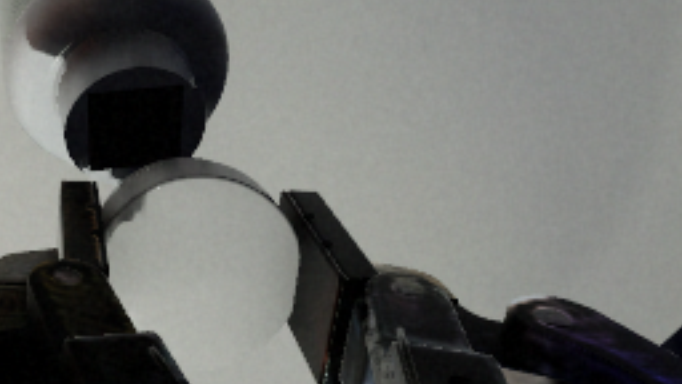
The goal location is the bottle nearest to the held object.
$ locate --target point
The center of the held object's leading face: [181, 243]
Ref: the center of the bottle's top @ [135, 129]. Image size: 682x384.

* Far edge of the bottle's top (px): [153, 182]
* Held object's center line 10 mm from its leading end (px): [190, 262]
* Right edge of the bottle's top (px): [205, 106]
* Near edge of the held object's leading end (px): [153, 162]
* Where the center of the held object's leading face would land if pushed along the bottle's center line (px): [154, 162]
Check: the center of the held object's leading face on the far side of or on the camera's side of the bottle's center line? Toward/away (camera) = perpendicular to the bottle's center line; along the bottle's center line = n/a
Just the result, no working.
Far side
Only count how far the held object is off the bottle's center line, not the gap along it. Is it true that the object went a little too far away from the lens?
Yes
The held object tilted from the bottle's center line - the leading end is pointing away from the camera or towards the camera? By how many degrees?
21° away
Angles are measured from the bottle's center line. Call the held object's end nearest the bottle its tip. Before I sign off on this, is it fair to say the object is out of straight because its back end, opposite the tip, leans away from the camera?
No
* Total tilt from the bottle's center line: 21°
